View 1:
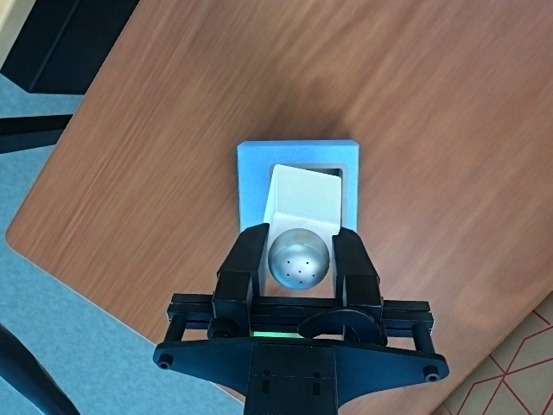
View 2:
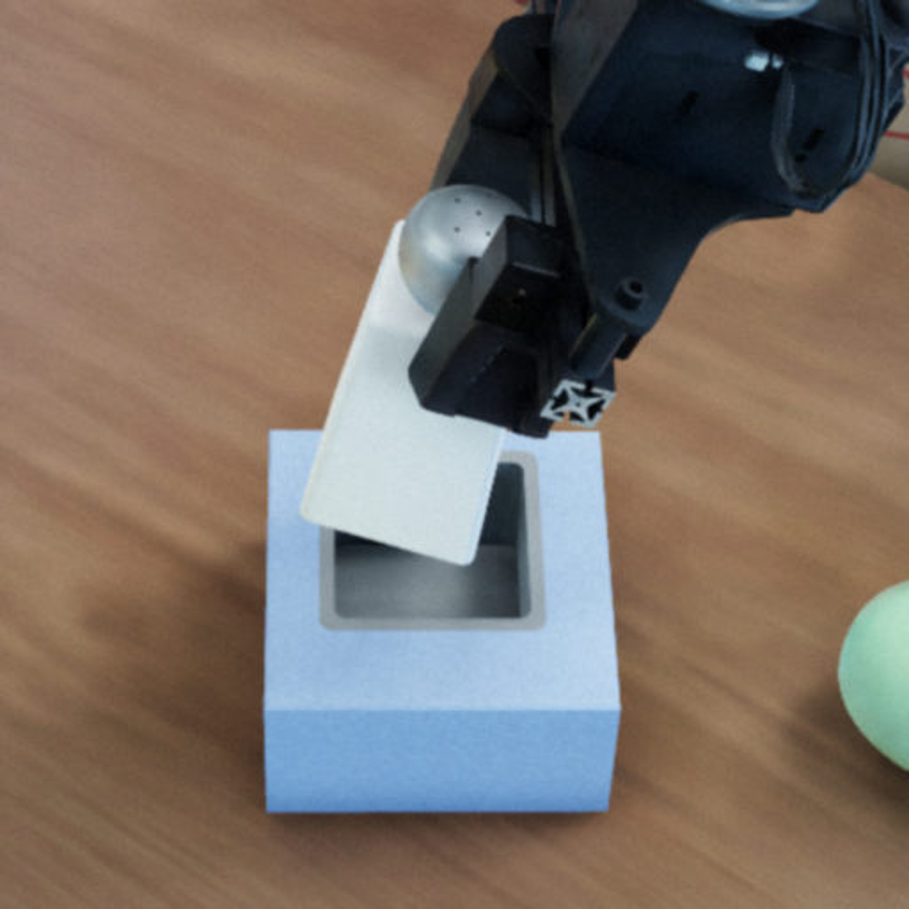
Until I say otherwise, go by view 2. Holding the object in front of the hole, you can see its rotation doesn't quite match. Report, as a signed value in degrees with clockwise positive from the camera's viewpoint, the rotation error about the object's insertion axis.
+13 degrees
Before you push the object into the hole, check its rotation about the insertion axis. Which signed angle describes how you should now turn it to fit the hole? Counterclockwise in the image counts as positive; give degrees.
+13°
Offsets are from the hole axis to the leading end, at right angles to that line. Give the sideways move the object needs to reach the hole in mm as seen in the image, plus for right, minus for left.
+6.2 mm
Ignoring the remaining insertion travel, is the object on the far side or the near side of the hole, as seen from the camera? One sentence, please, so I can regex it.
It is on the near side.
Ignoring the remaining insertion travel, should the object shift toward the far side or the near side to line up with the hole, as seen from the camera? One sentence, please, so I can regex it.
It should shift toward the far side.
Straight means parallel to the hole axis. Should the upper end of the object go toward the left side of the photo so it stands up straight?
Yes
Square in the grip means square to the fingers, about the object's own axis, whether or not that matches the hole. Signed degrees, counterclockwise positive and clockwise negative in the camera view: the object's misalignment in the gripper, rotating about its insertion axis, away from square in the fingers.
-12°
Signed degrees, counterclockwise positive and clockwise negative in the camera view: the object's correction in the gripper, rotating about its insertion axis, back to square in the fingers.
12°
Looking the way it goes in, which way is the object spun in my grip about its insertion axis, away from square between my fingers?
Clockwise
